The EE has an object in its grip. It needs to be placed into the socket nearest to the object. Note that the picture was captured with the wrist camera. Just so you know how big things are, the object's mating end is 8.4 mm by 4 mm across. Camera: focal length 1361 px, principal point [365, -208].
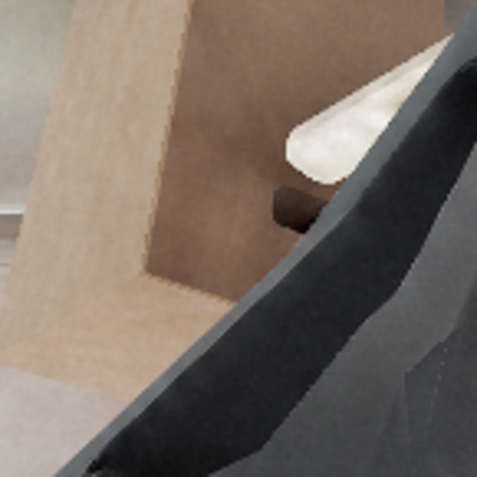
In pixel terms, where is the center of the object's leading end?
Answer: [303, 161]
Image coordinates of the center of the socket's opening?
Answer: [304, 213]
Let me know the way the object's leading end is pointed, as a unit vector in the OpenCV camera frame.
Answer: [-0.58, 0.49, 0.66]
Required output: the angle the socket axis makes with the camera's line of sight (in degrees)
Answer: 39°
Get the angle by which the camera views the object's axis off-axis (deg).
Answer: 38°
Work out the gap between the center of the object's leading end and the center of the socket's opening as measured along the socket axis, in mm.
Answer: 8.1 mm
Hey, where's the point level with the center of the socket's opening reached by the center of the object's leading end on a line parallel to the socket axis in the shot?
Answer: [269, 181]
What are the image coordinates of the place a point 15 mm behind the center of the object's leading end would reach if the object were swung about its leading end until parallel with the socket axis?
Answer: [373, 120]
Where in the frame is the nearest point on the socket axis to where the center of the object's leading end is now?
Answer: [339, 194]
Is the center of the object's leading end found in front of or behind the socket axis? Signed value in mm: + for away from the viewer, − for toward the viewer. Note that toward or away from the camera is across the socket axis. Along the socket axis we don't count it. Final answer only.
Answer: -2.8
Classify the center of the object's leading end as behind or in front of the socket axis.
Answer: In front
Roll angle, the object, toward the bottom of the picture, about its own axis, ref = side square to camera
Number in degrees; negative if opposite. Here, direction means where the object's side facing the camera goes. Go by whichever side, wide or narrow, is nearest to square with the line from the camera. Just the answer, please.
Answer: 31
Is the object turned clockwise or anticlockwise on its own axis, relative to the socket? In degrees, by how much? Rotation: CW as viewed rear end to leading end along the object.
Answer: Clockwise, 17°
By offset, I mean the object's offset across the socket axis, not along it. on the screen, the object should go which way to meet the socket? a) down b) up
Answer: a
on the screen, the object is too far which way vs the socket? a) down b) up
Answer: b
